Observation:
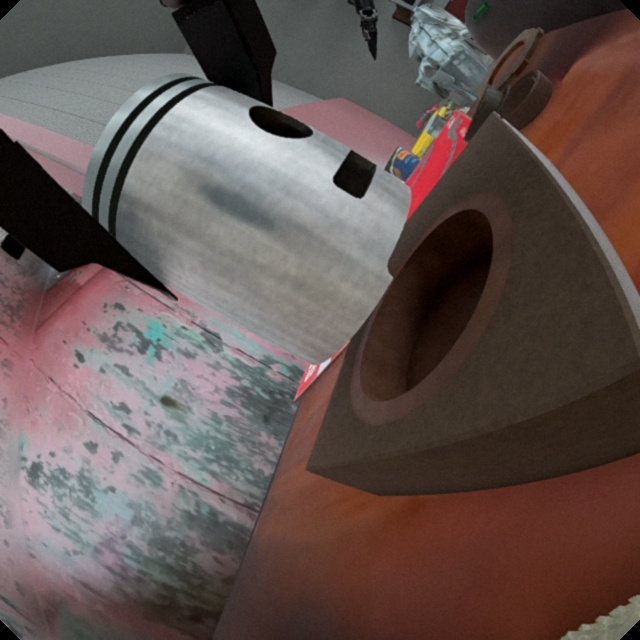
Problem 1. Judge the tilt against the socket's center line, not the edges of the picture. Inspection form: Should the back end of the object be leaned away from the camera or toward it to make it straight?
The back end should be leaned 4.1° away from the camera.
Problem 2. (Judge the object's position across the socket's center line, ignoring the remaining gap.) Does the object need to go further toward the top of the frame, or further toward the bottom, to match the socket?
Further toward the top
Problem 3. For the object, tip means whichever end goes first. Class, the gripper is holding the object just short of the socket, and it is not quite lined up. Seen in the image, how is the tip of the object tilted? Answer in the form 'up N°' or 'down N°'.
down 1.7°
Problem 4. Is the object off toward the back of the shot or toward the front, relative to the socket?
Toward the back
